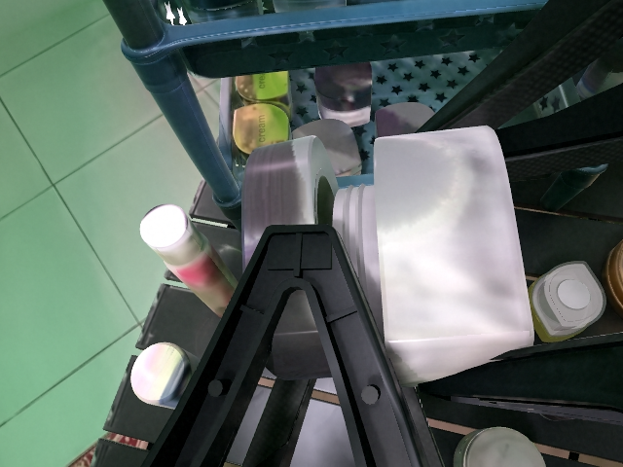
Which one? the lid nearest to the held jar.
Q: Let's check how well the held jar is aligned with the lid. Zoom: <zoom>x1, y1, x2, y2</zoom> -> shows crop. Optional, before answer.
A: <zoom>273, 90, 623, 440</zoom>
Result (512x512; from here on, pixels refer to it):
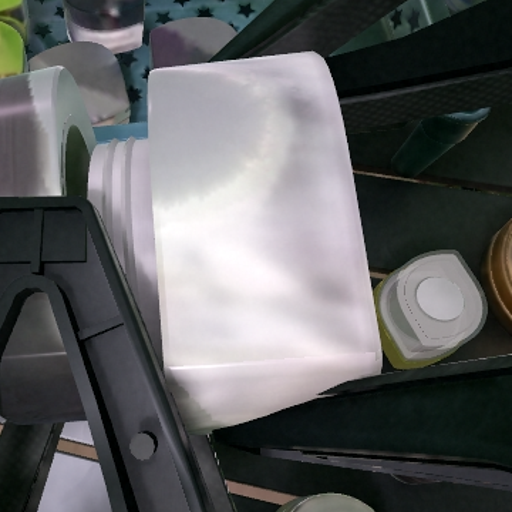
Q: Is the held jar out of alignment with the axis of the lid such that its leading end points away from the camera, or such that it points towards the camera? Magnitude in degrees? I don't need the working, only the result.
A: 2° away
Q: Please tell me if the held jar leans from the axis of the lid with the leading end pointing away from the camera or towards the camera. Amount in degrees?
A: 2° away
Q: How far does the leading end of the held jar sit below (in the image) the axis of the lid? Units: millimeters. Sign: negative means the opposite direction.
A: 2.8
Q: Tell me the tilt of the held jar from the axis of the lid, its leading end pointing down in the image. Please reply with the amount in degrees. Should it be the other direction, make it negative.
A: -3
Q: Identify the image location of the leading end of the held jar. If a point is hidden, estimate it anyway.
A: (111, 256)
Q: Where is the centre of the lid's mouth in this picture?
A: (93, 241)
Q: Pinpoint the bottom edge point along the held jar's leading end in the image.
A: (121, 369)
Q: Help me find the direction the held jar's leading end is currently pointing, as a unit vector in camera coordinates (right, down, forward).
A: [-0.97, 0.10, 0.23]
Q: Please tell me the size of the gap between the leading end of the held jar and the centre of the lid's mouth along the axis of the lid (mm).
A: 2.6
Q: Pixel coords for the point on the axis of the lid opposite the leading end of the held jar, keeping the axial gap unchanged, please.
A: (109, 239)
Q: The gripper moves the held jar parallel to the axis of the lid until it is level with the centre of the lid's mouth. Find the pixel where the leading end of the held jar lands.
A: (94, 258)
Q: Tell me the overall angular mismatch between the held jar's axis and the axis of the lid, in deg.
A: 4
